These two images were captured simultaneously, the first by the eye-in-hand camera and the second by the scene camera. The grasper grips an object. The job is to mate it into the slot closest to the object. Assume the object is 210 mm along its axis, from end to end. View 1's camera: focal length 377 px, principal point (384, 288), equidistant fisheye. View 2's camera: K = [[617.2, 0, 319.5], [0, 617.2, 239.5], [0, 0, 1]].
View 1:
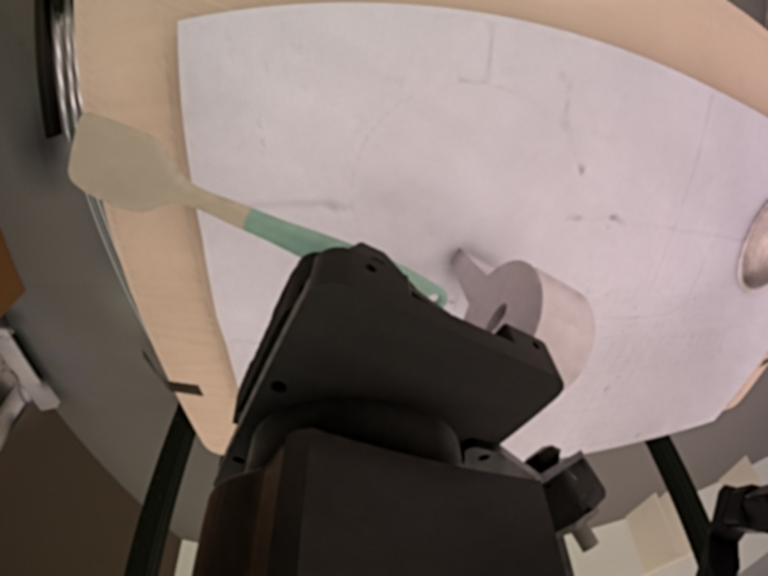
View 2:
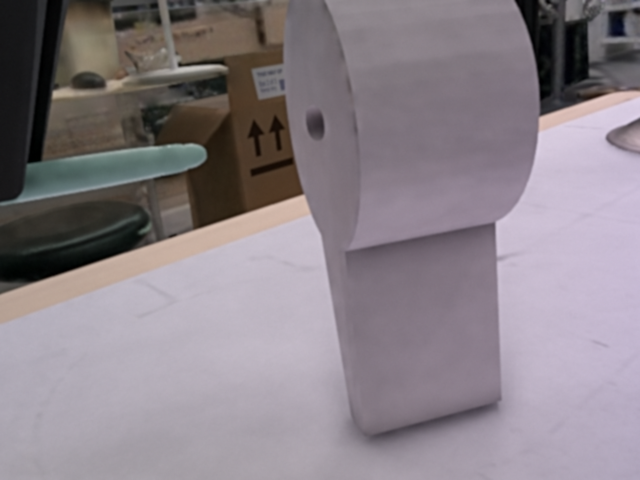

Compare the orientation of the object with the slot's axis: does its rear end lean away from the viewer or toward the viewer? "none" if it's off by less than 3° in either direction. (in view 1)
none
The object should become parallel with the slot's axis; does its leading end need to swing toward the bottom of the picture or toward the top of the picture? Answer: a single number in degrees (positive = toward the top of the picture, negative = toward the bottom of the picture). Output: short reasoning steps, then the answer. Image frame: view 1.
Leading end at (446, 303)
50 mm back along its center line: (358, 265)
If it were straight, that would be at (357, 267)
The difference has a component of 1.5 px toward the top of the picture
At about 2.12 px/mm, that's 1.5 / 2.12 = 0.7 mm
Its rear end leans asin(0.7 / 50) = 1° that way, so its leading end points toward the bottom of the picture
Final answer: 1
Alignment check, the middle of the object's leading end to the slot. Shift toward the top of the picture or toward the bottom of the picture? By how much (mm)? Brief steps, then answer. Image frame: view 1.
Leading end at (446, 303), slot at (496, 318)
Gap along the axis ≈ 29.3 mm
Pushed straight in, it lands at (489, 322)
Its miss has a component of 5.5 px toward the bottom of the picture
Scale that way ≈ 1.84 px/mm
Offset = 5.5 / 1.84 = 3.0 mm
Final answer: Up, 3.0 mm
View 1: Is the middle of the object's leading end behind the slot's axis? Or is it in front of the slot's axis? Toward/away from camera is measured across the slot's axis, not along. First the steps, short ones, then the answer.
View 1: leading end at (446, 303), slot at (496, 318)
View 2: leading end at (206, 153), slot at (314, 123)
Let g be the gap along the axis, d the offset away from view 1's camera, and s the offset downward in view 1
s ≈ 3.0 mm
In view 1 it looks 26.7 mm out along the axis: 0.82 g + 0.57 d = 26.7
In view 2 it looks 3.3 mm across the axis (down is positive): 0.94 d - 0.33 s = 3.3
Solving: g = 29.4 mm, d = 4.6 mm
Final answer: Behind
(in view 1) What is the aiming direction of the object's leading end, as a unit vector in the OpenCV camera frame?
[0.88, 0.37, 0.29]
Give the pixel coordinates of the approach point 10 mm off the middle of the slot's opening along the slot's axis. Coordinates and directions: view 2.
(277, 128)
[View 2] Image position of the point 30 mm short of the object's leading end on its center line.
(79, 173)
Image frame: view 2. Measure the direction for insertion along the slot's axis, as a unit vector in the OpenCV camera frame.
[0.96, -0.18, 0.22]
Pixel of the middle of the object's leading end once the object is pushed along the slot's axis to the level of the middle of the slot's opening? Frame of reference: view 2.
(320, 135)
